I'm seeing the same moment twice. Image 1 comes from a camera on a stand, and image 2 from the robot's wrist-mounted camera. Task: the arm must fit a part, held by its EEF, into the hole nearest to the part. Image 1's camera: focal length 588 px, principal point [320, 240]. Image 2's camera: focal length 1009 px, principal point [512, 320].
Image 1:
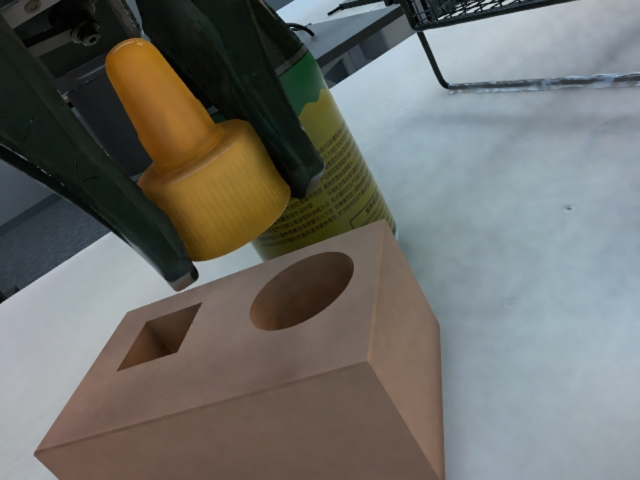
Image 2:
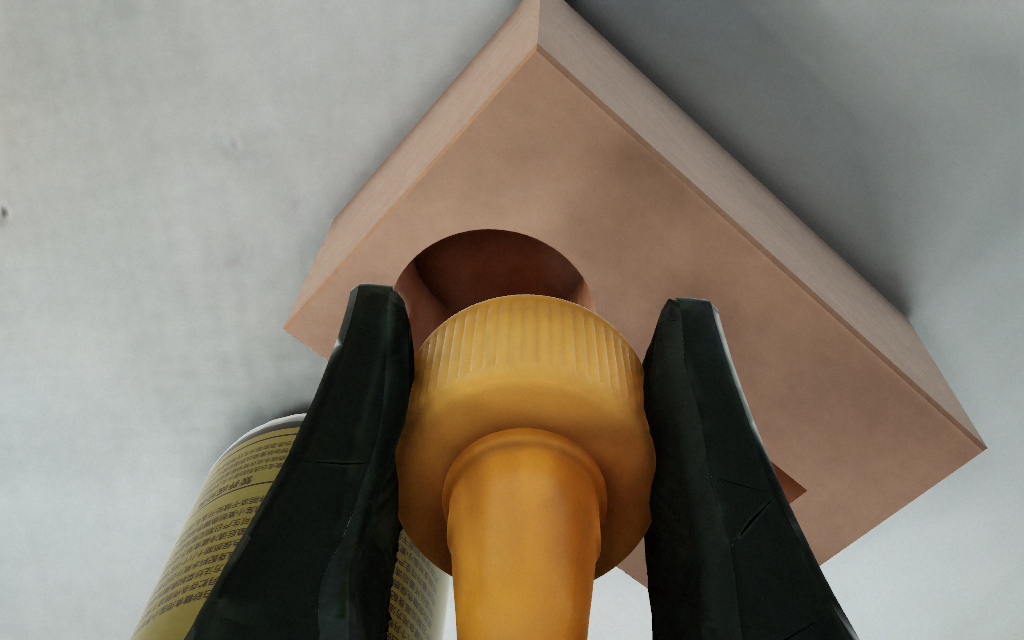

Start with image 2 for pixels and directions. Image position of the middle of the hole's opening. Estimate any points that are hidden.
[492, 324]
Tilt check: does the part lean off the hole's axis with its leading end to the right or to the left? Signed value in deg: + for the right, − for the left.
-1
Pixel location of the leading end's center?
[526, 403]
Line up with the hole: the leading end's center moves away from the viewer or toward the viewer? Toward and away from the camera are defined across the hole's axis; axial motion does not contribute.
away
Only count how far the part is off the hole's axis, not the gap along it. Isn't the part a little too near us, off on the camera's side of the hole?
Yes
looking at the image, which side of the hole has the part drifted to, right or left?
right
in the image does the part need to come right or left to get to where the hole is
left
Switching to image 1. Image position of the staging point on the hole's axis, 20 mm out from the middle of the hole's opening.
[264, 230]
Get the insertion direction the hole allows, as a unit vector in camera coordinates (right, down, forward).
[0.46, 0.78, 0.42]
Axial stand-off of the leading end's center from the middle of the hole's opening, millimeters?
28.7 mm
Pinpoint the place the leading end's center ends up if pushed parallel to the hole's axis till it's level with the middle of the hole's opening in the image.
[291, 307]
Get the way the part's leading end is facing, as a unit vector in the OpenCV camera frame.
[0.44, 0.76, 0.48]
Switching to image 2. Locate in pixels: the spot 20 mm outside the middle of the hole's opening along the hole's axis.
[484, 396]
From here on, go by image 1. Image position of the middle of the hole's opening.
[300, 288]
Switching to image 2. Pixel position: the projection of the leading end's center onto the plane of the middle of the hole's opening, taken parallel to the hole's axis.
[531, 296]
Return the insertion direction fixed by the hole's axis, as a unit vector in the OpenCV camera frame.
[0.04, -0.49, 0.87]
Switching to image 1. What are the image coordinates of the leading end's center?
[234, 220]
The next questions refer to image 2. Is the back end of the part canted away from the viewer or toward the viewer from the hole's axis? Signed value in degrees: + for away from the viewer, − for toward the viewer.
-4
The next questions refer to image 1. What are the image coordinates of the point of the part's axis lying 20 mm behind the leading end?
[189, 150]
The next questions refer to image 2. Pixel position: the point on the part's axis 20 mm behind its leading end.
[524, 497]
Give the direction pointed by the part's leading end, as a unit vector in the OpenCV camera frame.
[0.02, -0.44, 0.90]
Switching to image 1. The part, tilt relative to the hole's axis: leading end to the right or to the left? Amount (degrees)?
0°
